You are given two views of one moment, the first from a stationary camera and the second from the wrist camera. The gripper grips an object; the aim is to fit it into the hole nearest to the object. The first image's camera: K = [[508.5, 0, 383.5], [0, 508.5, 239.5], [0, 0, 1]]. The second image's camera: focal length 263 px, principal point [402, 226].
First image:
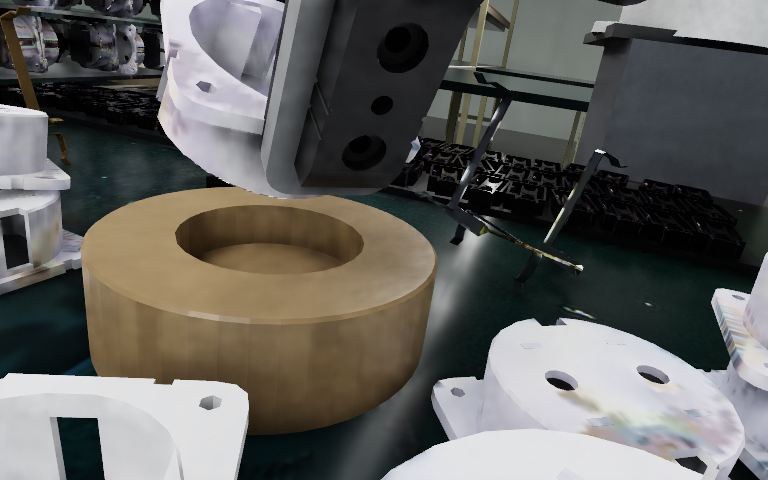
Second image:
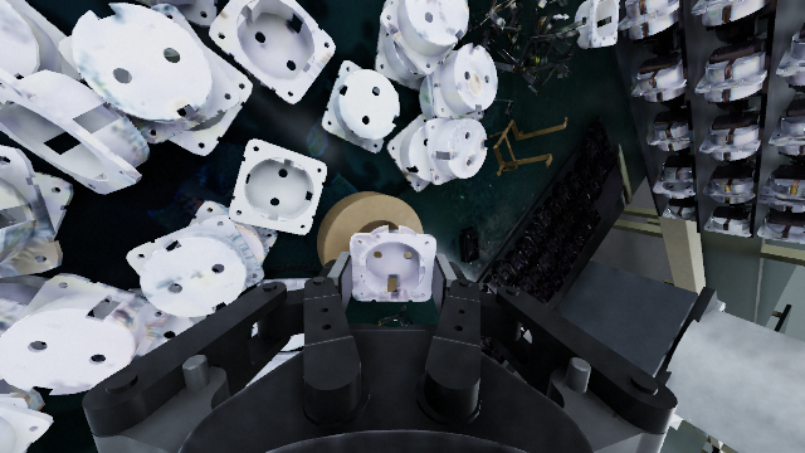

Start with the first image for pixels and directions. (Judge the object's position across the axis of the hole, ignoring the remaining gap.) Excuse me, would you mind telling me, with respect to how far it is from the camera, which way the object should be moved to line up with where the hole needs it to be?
Farther from the camera

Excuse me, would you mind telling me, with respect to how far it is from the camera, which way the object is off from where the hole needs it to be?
Too near the camera

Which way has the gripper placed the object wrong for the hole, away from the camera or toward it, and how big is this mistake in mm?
Toward the camera, 1.3 mm.

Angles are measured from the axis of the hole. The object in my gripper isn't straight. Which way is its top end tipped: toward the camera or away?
Toward the camera.

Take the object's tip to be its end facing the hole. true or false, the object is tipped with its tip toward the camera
false

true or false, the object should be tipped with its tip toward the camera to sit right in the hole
true

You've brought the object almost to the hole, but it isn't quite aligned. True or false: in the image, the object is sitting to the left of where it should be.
True

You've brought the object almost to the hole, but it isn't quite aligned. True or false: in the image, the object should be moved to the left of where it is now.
False

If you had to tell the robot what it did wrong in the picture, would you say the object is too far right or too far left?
I'd say it's too far left.

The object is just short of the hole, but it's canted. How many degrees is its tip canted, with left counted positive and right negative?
+16°

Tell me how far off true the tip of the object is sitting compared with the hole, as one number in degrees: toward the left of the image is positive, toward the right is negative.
16°

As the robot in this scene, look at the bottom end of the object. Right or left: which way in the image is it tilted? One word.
left
